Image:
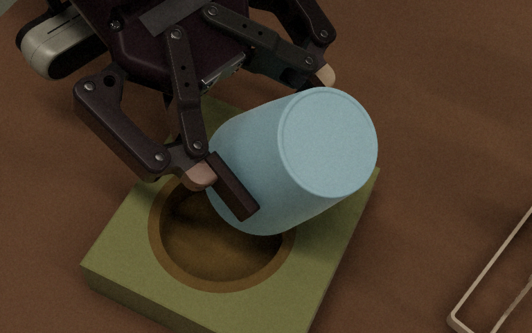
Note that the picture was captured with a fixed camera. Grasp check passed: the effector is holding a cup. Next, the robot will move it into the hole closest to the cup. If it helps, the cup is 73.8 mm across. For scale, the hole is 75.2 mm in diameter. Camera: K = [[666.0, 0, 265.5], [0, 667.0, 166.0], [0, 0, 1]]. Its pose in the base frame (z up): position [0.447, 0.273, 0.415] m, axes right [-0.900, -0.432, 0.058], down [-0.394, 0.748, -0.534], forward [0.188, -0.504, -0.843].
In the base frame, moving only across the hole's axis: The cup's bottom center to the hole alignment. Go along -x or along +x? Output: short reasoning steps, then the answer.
Move right ≈ -21.4 mm, along [-0.91, -0.41, 0.00]
Move farther from the camera ≈ -23.7 mm, along [0.41, -0.91, 0.00]
x: -21.4 × -0.91 + -23.7 × 0.41 = 9.8 mm
So: +x
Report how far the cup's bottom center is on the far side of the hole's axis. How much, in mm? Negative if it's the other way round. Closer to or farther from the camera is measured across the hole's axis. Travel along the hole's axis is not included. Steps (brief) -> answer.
Bottom at (262, 172), hole at (222, 222)
Gap along the axis ≈ 19.2 mm
Pushed straight in, it lands at (260, 189)
Its miss has a component of 34.7 px farther from the camera
Scale that way ≈ 1.46 px/mm
Offset = 34.7 / 1.46 = 23.8 mm
So: 23.8
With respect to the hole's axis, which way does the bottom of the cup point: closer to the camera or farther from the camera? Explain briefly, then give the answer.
Bottom at (262, 172)
50 mm back along its center line: (297, 156)
If it were straight, that would be at (267, 122)
The difference has a component of 25.6 px closer to the camera
At about 1.58 px/mm, that's 25.6 / 1.58 = 16.2 mm
Its upper end leans asin(16.2 / 50) = 19° that way, so its bottom points farther from the camera
So: Farther
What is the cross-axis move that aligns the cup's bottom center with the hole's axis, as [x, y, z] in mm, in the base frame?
[9.9, 30.4, 0.0]
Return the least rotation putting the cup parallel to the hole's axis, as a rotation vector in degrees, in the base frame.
[10, 26, 0]
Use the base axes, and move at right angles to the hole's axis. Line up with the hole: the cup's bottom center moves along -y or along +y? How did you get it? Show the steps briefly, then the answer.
Move right ≈ -21.4 mm, along [-0.91, -0.41, 0.00]
Move farther from the camera ≈ -23.7 mm, along [0.41, -0.91, 0.00]
y: -21.4 × -0.41 + -23.7 × -0.91 = 30.3 mm
So: +y
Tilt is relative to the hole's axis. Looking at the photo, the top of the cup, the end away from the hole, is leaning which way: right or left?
right
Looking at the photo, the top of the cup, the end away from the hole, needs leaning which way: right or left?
left
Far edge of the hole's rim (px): (226, 168)
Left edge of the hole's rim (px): (158, 218)
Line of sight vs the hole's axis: 28 degrees
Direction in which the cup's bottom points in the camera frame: [-0.38, 0.18, 0.91]
